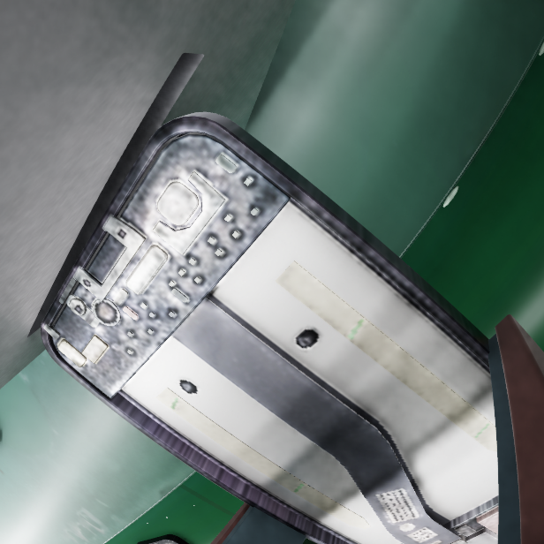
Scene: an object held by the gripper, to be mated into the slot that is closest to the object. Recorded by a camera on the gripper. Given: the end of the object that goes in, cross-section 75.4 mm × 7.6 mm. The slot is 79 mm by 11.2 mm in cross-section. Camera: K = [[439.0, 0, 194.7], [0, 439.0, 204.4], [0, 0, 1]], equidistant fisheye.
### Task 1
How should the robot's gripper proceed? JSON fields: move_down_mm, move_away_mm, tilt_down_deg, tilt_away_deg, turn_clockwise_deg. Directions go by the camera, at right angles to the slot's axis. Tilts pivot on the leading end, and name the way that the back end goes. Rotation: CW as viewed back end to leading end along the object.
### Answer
{"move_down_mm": -3.4, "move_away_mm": -3.3, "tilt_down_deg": 0, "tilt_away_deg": -2, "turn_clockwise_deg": 0}
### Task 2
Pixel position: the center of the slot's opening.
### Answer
(95, 220)
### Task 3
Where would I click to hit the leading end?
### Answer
(93, 239)
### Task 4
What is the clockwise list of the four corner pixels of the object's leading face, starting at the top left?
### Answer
(163, 115), (179, 110), (52, 317), (35, 332)
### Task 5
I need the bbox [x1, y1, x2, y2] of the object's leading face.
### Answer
[35, 110, 179, 332]
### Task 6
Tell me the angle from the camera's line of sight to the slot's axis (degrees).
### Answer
75°
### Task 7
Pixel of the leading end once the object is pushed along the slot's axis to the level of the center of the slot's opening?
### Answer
(88, 235)
